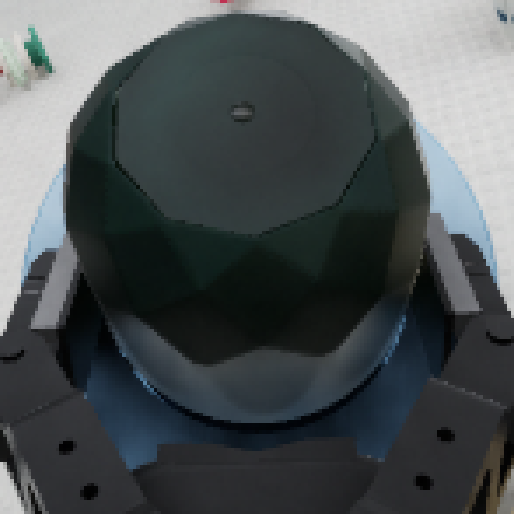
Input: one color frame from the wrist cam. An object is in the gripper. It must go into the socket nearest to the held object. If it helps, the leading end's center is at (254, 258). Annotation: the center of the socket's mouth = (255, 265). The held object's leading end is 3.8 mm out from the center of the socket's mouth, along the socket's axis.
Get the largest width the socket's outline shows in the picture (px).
307

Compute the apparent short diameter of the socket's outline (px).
303

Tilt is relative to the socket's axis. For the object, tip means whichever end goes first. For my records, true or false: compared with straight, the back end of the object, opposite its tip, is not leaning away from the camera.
False

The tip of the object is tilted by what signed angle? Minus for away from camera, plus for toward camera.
+5.9°

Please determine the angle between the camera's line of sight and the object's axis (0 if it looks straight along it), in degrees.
22.1

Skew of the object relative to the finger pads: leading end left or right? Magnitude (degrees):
0.5° right

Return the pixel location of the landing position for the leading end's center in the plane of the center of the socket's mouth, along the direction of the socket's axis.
(255, 262)

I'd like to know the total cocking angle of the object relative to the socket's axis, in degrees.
5.9
